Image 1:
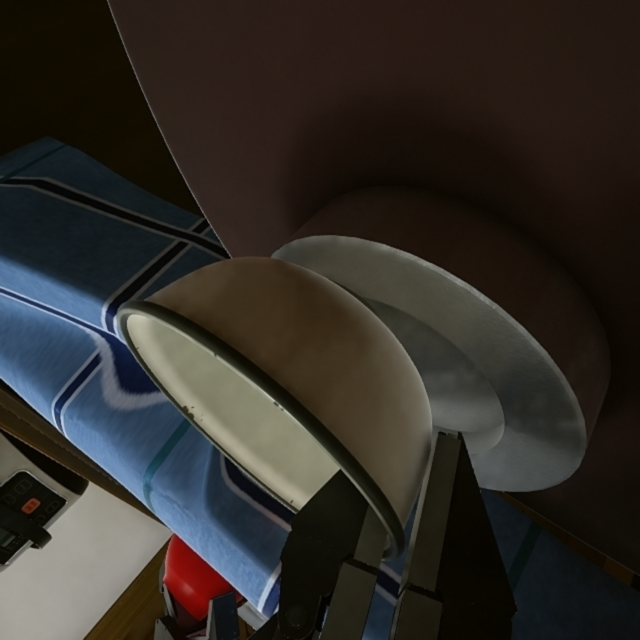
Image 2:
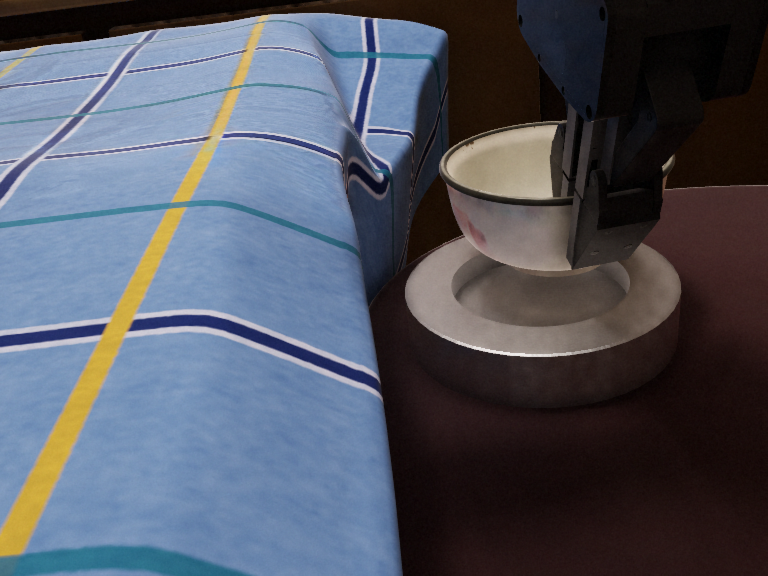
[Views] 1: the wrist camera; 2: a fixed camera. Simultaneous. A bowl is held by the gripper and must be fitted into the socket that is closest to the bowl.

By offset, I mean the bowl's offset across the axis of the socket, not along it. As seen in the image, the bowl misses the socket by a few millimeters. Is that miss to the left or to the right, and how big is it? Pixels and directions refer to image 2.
To the right, 7.9 mm

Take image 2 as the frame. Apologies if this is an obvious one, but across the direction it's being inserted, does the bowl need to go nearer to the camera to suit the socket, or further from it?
nearer

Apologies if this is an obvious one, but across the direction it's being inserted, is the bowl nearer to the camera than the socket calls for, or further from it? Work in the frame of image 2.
further
